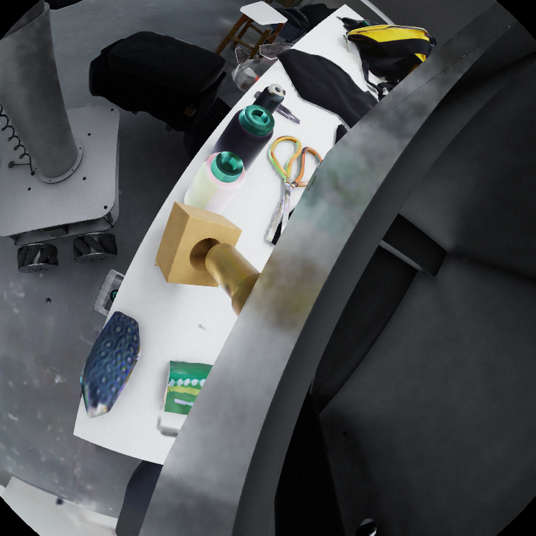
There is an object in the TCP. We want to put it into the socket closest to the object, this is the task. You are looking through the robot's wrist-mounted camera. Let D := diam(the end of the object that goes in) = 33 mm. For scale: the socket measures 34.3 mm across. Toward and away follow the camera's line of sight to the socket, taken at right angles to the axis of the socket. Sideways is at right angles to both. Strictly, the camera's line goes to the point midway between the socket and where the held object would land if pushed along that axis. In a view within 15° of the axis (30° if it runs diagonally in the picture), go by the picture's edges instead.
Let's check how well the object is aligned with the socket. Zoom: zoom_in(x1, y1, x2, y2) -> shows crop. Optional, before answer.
zoom_in(160, 200, 290, 330)
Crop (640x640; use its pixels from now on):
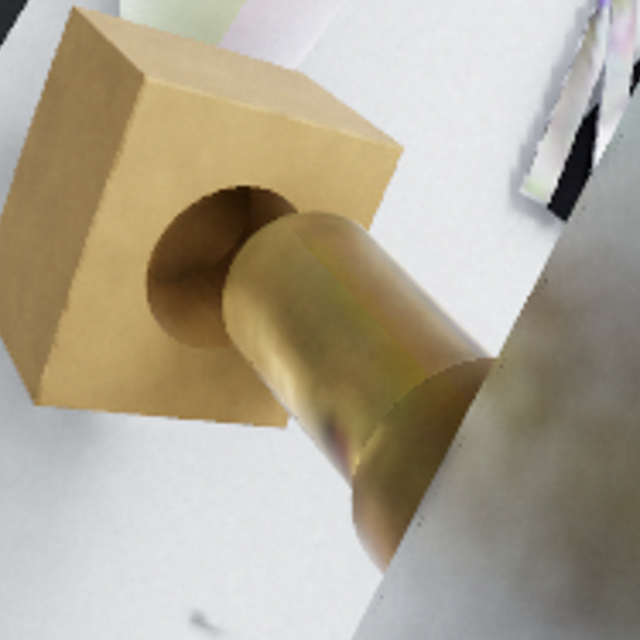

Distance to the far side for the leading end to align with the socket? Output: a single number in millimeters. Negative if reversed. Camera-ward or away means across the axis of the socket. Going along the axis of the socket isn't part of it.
-8.5

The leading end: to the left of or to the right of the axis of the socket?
right

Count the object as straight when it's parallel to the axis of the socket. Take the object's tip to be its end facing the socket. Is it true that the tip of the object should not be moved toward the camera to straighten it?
No

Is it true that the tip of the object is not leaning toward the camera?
Yes

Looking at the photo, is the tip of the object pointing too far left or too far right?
It's pointing too far right.

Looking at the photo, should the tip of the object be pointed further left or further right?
It should be pointed further left.

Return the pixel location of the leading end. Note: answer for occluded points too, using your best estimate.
(302, 290)

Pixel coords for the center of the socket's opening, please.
(230, 269)

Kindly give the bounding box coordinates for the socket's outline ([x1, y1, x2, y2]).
[145, 186, 309, 349]

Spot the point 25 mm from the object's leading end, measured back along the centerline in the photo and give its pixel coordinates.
(349, 343)

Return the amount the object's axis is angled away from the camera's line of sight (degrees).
29

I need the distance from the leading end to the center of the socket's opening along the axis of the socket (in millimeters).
9.0

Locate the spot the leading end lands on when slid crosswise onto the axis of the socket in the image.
(249, 291)

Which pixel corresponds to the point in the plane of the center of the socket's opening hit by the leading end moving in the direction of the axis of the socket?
(282, 268)

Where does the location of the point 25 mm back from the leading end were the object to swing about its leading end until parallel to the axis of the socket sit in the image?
(366, 356)
